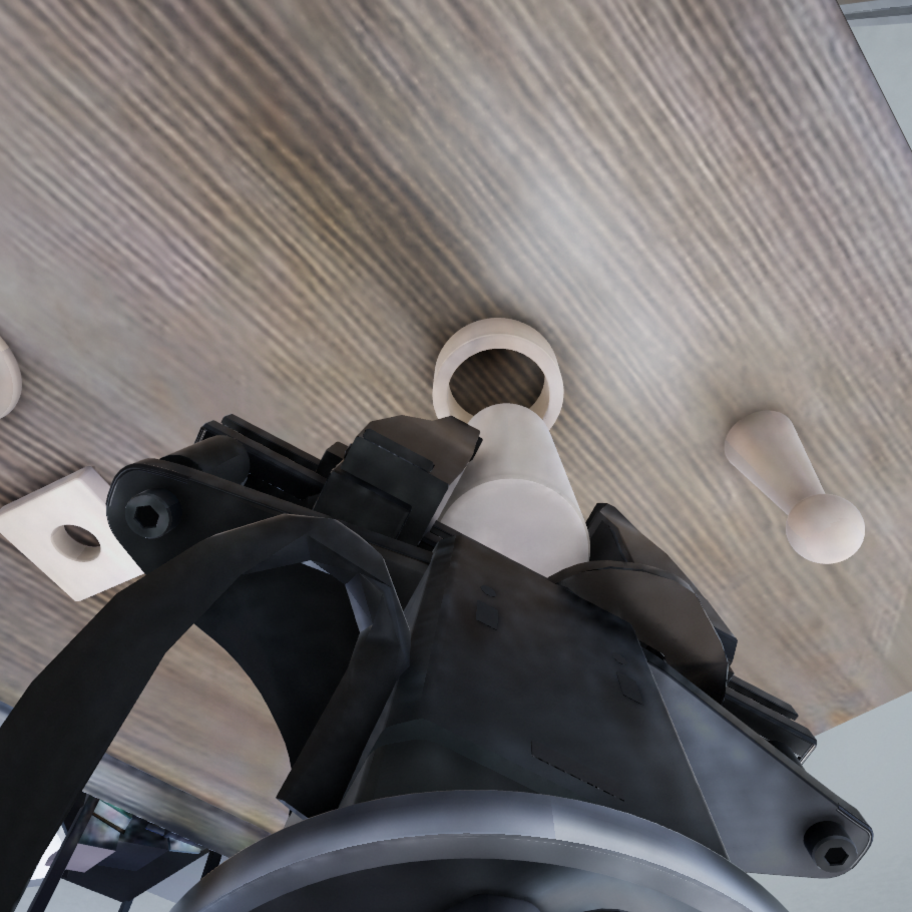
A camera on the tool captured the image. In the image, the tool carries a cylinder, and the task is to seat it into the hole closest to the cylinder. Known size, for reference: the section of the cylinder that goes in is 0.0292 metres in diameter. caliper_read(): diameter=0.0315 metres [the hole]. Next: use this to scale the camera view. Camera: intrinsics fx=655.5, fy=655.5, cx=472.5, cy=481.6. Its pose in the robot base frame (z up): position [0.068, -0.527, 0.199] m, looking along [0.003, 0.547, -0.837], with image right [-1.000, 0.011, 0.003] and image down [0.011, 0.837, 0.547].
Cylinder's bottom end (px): x=506, y=449
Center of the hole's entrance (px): x=498, y=397
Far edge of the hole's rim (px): x=502, y=442
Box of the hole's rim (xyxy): [447, 349, 549, 442]
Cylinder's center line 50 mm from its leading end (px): x=508, y=492
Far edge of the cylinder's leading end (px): x=509, y=493
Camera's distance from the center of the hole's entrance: 20.4 cm
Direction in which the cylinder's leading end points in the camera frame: [0.04, -0.26, 0.97]
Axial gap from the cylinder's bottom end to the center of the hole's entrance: 5.8 mm
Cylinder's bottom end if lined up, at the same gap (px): x=498, y=406
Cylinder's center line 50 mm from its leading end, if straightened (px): x=515, y=550
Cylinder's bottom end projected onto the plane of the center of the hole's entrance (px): x=505, y=440

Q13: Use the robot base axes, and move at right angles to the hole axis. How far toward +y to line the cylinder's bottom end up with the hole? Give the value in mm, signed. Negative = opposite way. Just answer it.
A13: -15.1

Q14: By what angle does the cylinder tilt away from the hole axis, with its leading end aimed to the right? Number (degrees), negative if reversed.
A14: 1

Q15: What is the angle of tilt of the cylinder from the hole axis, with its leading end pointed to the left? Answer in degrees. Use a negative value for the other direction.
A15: -1

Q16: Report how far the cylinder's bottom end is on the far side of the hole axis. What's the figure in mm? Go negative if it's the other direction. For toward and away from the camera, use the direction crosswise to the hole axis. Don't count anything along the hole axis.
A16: 15.2

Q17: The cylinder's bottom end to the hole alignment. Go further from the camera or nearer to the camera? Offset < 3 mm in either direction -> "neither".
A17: Nearer

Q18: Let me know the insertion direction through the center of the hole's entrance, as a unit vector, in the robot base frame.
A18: [0.00, 0.00, -1.00]

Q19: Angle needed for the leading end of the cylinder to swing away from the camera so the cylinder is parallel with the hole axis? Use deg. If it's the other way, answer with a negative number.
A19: -18

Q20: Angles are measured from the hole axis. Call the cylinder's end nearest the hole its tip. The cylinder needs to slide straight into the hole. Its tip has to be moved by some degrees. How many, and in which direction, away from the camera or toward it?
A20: 18 degrees, toward the camera.

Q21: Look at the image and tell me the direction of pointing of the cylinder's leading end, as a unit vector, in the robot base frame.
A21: [-0.04, 0.31, -0.95]

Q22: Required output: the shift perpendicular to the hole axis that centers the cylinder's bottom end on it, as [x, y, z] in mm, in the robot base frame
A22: [2.4, -15.1, 0.0]

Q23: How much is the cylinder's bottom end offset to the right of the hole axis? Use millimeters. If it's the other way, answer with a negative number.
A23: 1.1
